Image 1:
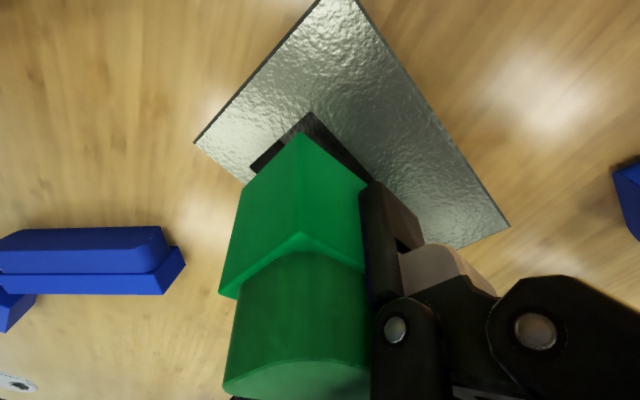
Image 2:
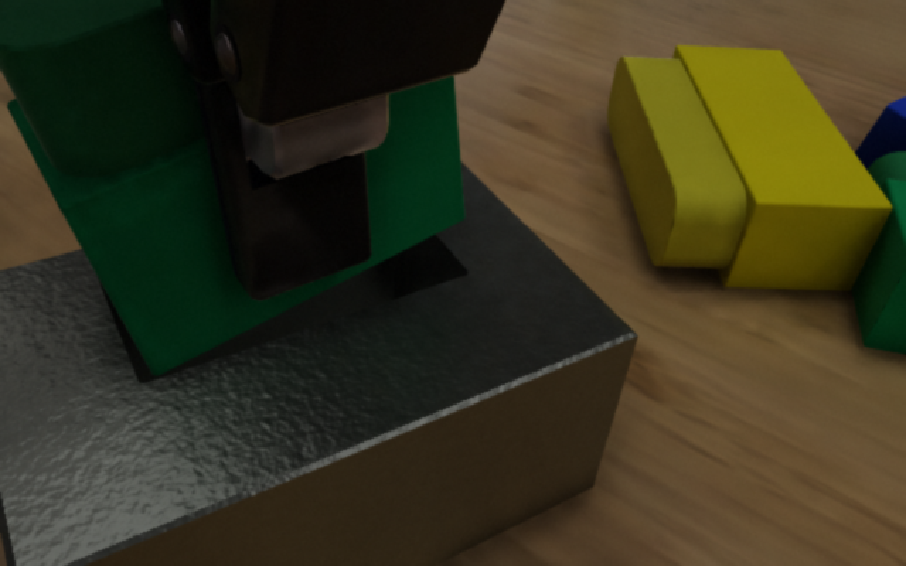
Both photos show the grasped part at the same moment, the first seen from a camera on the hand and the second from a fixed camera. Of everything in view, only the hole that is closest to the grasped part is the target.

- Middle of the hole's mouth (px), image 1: [337, 197]
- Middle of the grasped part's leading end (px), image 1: [336, 208]
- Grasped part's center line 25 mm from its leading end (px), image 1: [343, 266]
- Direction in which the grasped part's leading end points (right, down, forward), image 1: [-0.05, -0.69, 0.72]
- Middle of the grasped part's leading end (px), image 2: [284, 244]
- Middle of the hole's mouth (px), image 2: [286, 272]
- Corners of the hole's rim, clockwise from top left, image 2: [94, 270], [394, 187], [470, 273], [139, 385]
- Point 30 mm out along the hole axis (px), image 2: [273, 139]
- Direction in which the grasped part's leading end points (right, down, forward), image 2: [0.07, 0.68, 0.73]
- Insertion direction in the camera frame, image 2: [-0.06, 0.75, 0.66]
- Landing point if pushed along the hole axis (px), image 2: [286, 271]
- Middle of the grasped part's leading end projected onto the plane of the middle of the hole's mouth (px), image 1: [336, 197]

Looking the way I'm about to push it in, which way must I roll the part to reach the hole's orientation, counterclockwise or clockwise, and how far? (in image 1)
Clockwise, 4°.

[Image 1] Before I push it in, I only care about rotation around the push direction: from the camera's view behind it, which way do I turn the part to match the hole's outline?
Clockwise

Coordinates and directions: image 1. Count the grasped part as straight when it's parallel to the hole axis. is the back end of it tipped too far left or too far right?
right

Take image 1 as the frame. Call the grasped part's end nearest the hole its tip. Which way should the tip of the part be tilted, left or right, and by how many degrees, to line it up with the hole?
Right, 7 degrees

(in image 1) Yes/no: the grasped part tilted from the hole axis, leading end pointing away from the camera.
No

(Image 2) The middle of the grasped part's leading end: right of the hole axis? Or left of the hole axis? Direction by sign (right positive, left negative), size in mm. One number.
+0.2

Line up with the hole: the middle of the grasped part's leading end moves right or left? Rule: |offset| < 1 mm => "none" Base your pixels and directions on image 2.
none
